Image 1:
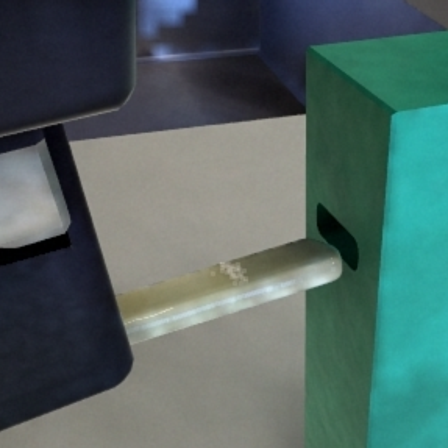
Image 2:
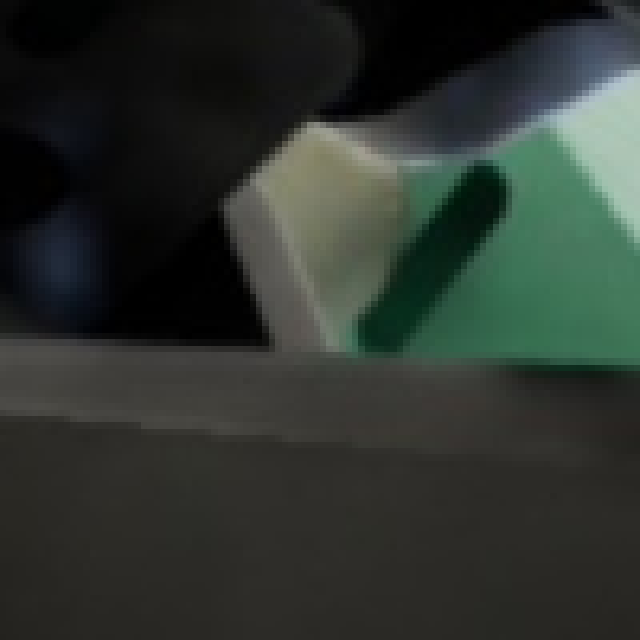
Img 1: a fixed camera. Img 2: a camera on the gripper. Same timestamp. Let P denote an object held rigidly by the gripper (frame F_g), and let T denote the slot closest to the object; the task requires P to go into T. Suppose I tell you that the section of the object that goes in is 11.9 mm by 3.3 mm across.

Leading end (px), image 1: (335, 253)
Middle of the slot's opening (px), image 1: (336, 236)
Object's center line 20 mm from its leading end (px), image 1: (204, 293)
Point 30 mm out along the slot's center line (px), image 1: (130, 281)
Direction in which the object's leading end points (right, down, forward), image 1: [0.87, -0.33, 0.36]
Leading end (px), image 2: (384, 274)
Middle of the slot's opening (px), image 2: (431, 262)
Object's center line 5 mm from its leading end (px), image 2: (317, 236)
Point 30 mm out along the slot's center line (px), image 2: (27, 32)
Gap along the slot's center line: 1.3 mm
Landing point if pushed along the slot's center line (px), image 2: (400, 283)
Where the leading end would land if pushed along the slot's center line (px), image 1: (343, 251)
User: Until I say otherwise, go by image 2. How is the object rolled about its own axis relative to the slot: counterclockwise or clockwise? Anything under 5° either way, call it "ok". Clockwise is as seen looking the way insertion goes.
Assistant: Counterclockwise
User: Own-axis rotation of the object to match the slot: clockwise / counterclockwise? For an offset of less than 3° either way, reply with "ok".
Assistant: Clockwise
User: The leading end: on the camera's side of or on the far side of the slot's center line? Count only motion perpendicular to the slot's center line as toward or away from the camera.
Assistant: Far side
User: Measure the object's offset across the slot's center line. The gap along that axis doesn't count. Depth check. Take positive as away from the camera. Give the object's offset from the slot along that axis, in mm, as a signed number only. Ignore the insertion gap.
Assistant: +1.9
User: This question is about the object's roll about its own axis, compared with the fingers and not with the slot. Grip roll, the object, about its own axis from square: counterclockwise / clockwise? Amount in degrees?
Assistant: Counterclockwise, 13°
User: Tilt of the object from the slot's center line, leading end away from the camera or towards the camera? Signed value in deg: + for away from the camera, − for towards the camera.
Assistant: -4
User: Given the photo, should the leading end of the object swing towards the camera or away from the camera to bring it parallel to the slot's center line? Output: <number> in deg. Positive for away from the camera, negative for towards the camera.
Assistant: +4
